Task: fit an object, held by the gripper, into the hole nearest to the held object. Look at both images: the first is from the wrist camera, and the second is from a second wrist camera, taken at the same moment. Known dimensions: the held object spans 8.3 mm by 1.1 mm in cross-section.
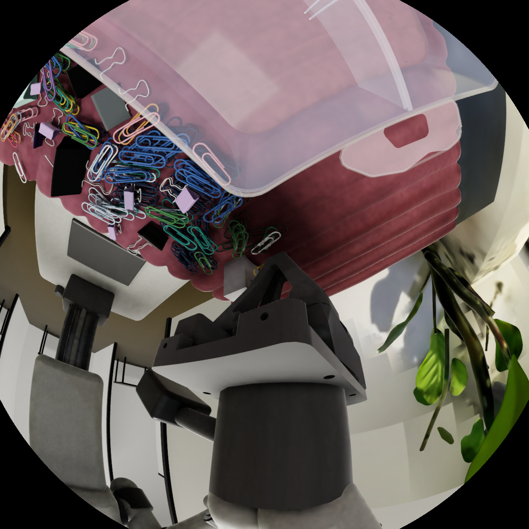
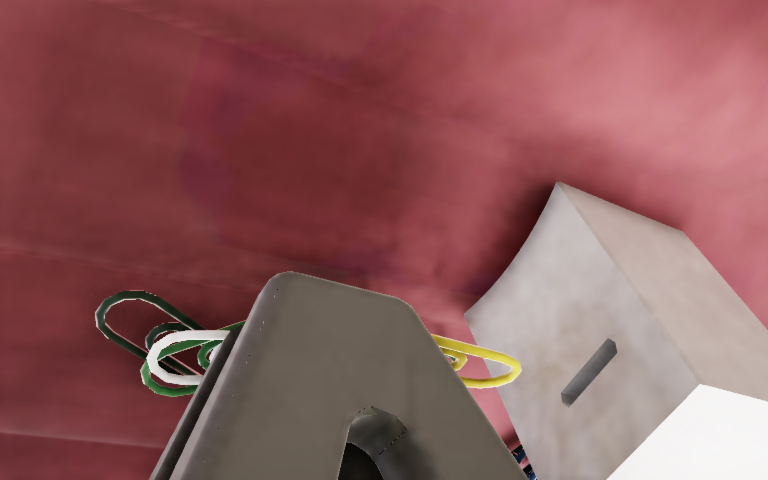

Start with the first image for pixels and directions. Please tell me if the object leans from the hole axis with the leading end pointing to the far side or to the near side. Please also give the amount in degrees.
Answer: 1° to the near side

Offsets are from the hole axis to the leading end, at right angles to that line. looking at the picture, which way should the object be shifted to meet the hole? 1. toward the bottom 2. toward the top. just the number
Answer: 1

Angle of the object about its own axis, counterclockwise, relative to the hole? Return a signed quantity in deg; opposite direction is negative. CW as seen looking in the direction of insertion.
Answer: -23

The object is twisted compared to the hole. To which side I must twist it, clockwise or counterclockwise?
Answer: Counterclockwise

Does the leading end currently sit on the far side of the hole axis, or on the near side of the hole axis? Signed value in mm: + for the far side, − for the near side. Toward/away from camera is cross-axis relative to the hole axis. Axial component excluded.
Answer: -2
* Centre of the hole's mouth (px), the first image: x=253, y=282
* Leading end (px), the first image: x=253, y=273
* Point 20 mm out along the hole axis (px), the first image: x=275, y=273
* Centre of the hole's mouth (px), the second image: x=588, y=373
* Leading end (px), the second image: x=513, y=378
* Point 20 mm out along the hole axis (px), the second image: x=431, y=334
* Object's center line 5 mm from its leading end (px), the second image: x=476, y=368
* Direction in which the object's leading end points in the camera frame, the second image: [0.86, 0.27, 0.43]
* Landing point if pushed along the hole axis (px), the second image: x=543, y=384
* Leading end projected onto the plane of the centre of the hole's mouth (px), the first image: x=249, y=275

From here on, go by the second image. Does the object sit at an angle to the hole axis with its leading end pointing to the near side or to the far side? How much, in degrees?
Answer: 2° to the near side

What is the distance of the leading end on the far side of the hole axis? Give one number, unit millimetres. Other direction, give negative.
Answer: 7

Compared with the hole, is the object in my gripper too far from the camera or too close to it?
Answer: It's too far from the camera.
